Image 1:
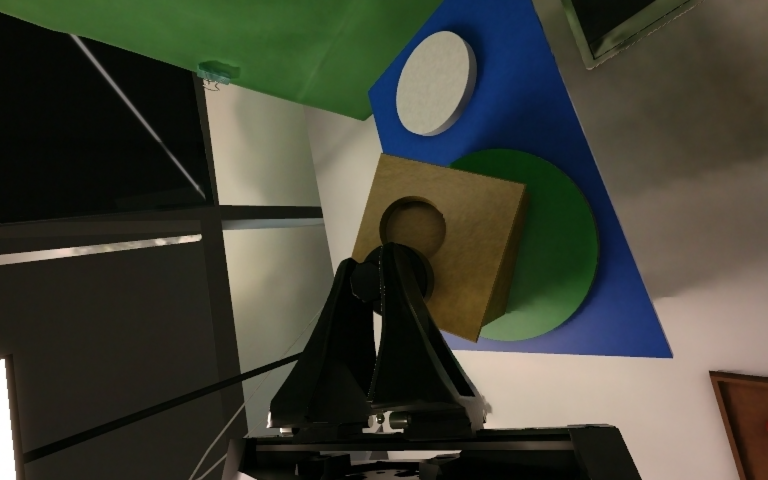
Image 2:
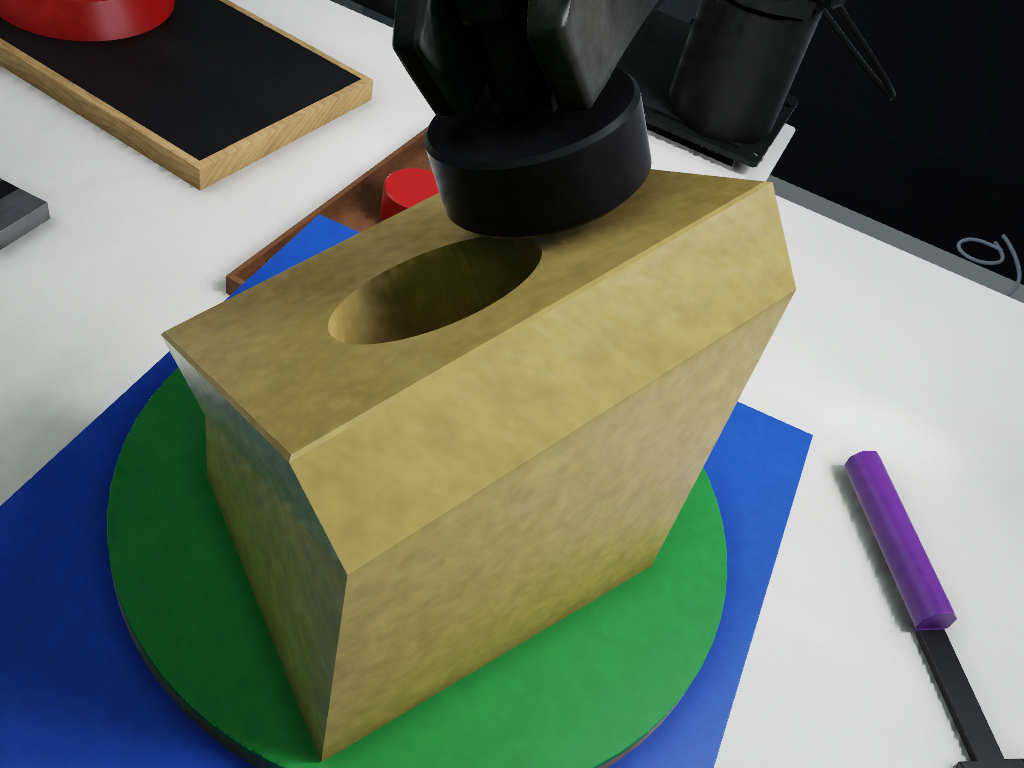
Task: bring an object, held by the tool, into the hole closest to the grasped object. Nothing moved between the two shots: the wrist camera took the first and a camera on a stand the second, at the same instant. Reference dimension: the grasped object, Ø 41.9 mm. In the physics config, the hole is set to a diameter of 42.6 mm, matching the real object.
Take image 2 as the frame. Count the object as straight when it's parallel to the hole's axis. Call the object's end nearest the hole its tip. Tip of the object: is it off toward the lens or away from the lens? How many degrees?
Away from the lens, 12°
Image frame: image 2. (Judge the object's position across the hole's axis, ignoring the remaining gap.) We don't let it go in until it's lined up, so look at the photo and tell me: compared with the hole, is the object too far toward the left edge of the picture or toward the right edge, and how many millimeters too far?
Toward the right edge, 27.3 mm
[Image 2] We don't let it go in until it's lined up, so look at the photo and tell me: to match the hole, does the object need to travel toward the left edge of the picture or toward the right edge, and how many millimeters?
Toward the left edge, 27.3 mm
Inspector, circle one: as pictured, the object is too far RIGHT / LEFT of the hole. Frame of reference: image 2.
Right
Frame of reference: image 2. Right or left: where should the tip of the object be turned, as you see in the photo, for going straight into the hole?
right
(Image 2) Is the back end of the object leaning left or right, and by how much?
Right, 3°
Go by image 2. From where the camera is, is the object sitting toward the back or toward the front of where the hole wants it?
back
